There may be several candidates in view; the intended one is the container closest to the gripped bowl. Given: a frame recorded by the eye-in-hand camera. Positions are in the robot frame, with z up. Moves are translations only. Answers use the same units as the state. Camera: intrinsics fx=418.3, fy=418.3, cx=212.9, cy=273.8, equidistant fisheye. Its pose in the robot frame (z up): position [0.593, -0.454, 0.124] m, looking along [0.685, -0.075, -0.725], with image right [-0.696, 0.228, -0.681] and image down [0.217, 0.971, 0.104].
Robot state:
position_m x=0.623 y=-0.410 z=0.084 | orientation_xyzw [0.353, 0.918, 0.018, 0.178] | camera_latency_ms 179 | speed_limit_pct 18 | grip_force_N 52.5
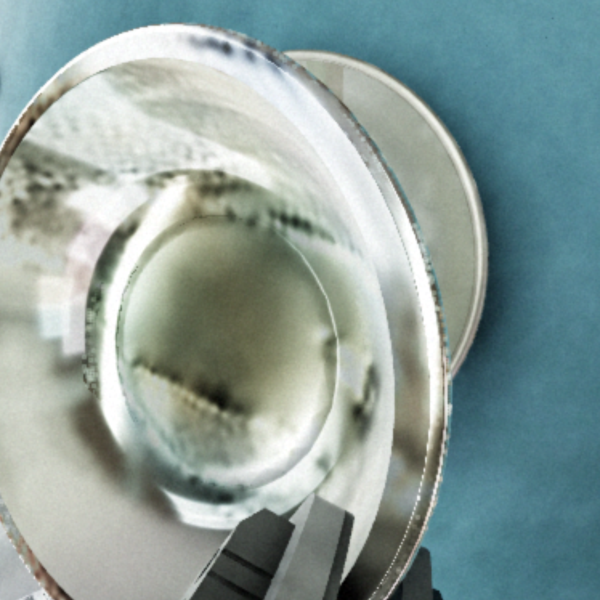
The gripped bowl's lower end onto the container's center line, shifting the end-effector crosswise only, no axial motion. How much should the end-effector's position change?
x=0.000 y=-0.023 z=0.000
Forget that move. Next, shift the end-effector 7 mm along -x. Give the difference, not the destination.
x=-0.007 y=0.000 z=0.000
